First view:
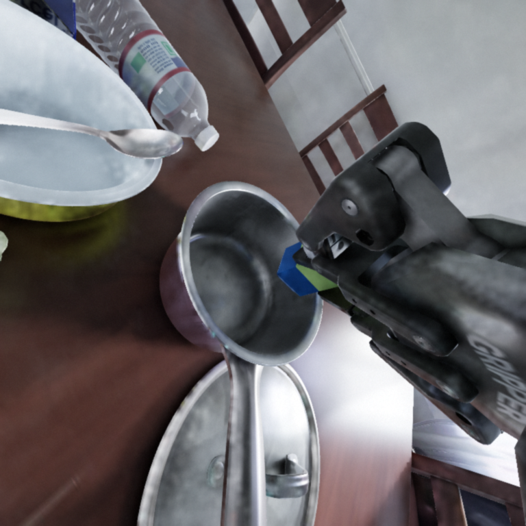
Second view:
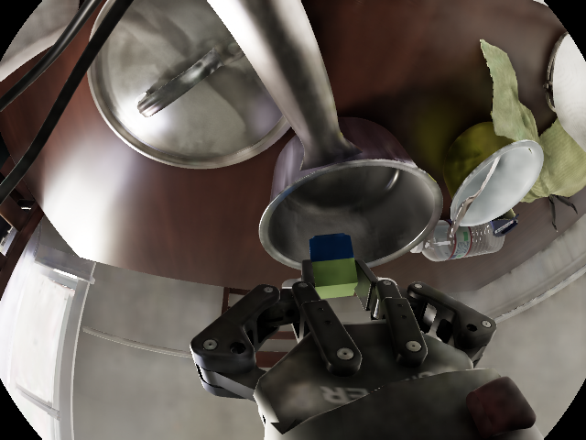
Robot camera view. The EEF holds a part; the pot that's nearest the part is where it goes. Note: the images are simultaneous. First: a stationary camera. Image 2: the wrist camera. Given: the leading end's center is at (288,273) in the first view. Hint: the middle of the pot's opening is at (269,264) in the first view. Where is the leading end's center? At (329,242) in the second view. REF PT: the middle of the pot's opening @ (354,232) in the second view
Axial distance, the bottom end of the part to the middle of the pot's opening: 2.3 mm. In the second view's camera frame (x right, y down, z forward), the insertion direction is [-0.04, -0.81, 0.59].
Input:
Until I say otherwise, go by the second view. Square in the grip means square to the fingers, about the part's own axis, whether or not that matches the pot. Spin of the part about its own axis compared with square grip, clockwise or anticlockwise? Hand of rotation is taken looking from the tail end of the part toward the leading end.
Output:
anticlockwise

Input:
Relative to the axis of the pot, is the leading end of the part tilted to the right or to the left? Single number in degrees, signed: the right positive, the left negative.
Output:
1

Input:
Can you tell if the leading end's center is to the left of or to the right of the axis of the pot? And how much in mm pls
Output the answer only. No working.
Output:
22.1 mm left

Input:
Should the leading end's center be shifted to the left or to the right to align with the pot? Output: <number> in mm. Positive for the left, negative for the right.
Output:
-22.1

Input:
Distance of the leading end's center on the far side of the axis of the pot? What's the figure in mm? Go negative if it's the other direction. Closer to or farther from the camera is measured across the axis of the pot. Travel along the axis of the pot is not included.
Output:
3.8

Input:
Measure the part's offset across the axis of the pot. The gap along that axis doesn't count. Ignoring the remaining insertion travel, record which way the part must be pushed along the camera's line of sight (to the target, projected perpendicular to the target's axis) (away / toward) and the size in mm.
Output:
Toward, 3.8 mm
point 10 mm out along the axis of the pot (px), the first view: (277,260)
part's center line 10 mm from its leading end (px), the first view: (297,270)
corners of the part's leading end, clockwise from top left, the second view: (311,235), (346,231), (344,248), (313,251)
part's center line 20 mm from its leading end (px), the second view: (331,264)
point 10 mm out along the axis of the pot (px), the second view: (356,243)
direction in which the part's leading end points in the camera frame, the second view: [-0.03, -0.81, 0.58]
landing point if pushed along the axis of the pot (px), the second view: (328,239)
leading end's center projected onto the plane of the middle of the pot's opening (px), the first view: (286,274)

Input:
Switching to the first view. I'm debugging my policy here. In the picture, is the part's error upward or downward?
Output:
Downward

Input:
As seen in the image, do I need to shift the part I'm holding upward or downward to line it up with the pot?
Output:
upward
